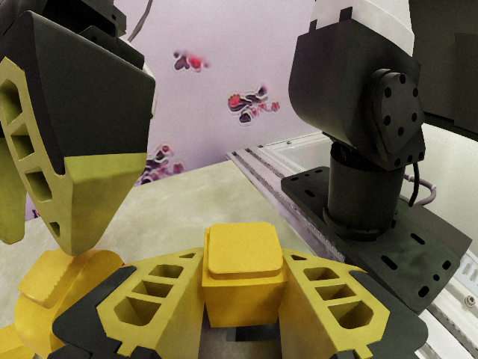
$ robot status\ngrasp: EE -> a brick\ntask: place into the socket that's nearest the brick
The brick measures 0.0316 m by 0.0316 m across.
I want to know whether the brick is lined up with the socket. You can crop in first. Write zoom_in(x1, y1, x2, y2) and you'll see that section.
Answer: zoom_in(160, 159, 360, 359)
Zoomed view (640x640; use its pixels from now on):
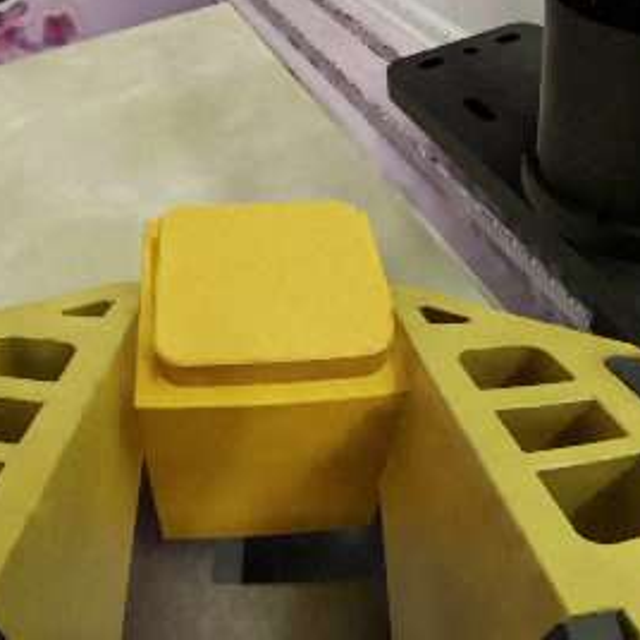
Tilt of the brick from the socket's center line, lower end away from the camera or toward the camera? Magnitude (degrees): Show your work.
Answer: If it were straight, the brick would be seen about 32° from end-on
It's seen about 30° from end-on
Its rear end leans 32 - 30 = 2° toward the camera, so its lower end points away from the camera
Answer: Away, 2 deg
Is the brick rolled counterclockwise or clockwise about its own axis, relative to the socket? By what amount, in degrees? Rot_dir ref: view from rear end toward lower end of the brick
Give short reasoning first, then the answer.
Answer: Across its lower end, its midline runs from (163, 453) to (355, 442)
Matched to the socket, that would run from (164, 445) to (356, 451)
So it's rolled about 6° counterclockwise
Answer: Counterclockwise, 6 deg
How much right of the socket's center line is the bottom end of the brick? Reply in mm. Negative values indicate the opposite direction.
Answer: -7.4
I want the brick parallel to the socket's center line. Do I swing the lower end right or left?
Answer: Right
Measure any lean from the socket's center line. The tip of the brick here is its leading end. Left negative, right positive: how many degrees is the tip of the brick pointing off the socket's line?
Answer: -9°
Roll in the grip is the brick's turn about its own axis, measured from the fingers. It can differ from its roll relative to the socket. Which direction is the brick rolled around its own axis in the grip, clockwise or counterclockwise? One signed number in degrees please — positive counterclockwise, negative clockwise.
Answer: 5
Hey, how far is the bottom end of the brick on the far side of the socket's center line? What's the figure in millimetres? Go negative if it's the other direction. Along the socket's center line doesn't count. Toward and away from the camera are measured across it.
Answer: 8.7
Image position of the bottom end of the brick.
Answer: (260, 450)
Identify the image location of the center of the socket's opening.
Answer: (318, 491)
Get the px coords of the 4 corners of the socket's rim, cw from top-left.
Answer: (224, 418), (408, 403), (429, 571), (211, 584)
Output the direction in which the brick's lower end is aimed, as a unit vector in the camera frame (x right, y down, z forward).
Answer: [-0.01, 0.88, 0.48]
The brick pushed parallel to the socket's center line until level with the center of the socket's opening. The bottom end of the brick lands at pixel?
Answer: (262, 459)
